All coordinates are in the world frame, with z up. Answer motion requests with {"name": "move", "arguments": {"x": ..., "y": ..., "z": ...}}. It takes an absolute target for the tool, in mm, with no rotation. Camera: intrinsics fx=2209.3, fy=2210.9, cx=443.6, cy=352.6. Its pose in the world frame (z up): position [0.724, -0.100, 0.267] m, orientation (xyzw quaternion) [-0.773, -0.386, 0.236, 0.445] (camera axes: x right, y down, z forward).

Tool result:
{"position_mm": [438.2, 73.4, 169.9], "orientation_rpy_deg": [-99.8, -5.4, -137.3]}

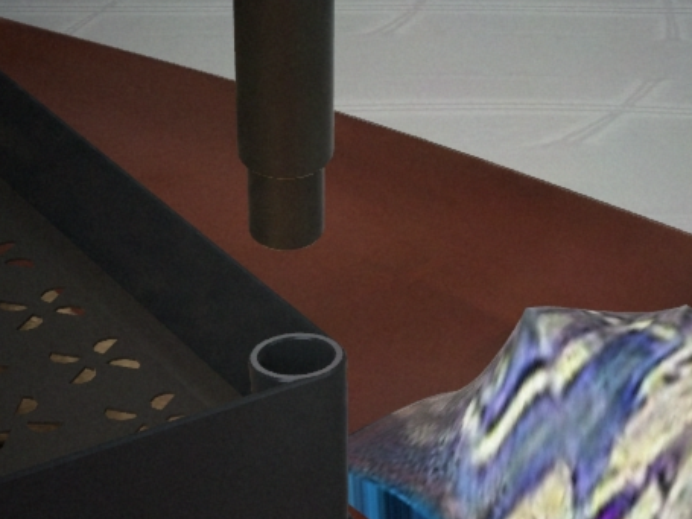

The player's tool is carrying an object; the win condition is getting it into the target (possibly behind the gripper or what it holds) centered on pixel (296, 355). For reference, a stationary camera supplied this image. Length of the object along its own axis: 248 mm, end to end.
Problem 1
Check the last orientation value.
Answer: [-99.8, -5.4, -137.3]
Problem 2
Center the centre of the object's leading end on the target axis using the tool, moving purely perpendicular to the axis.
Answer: {"name": "move", "arguments": {"x": 438.2, "y": 73.9, "z": 169.9}}
